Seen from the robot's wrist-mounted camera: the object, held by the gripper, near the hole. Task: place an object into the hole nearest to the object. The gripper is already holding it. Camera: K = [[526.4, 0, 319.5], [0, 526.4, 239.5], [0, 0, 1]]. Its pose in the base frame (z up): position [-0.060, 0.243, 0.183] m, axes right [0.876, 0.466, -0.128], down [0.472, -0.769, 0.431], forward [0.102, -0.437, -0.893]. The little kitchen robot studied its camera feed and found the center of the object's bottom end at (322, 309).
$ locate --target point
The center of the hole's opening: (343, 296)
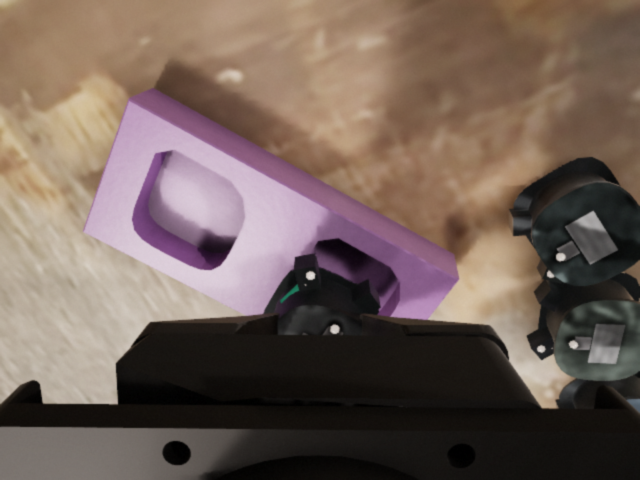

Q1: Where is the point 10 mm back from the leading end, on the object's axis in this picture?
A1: (322, 326)

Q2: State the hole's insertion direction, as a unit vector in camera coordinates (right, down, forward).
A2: [0.13, -0.43, 0.89]

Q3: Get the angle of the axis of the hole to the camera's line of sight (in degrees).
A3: 32.1 deg

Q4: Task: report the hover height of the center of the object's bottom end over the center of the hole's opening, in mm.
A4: 8.7 mm

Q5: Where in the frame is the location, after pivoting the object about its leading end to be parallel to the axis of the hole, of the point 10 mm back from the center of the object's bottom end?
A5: (318, 325)

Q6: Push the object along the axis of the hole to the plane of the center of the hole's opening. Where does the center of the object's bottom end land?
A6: (325, 296)

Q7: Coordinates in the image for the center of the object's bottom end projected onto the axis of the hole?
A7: (341, 309)

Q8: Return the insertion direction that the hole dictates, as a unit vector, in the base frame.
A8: [0.00, 0.00, -1.00]

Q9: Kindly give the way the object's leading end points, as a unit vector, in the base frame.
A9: [-0.13, -0.02, -0.99]

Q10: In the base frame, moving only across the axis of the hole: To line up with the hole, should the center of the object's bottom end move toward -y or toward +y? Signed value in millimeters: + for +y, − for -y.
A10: 3.6

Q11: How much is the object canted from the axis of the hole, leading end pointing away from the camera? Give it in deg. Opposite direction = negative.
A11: -1.7

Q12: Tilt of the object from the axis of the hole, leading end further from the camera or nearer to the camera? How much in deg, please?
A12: nearer, 1.7 deg

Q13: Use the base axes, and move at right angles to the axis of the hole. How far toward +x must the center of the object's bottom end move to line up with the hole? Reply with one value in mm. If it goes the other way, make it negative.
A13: 5.9

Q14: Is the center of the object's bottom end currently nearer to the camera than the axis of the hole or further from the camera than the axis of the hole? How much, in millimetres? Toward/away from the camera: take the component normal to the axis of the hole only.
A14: further, 1.5 mm

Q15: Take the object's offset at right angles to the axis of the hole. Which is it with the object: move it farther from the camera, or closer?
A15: Move it closer to the camera, 1.5 mm.

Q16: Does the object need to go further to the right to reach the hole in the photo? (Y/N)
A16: Y

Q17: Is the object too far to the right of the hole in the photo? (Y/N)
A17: N

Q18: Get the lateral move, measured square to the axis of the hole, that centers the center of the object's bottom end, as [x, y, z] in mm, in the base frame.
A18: [5.9, 3.6, 0.0]
